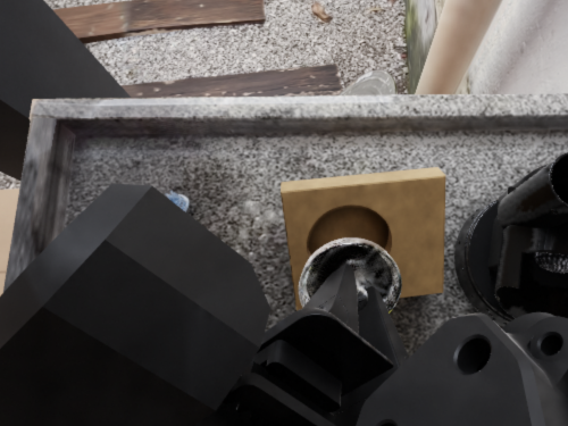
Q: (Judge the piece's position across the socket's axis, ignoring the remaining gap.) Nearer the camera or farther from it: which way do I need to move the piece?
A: Farther from it.

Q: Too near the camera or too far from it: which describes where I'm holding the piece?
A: Too near the camera.

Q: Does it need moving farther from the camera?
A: Yes.

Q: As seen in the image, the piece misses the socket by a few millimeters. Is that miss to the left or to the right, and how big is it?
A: To the left, 4.1 mm

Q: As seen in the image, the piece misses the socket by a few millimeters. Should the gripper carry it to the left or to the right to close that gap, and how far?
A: To the right, 4.1 mm

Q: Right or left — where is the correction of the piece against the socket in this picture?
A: Right
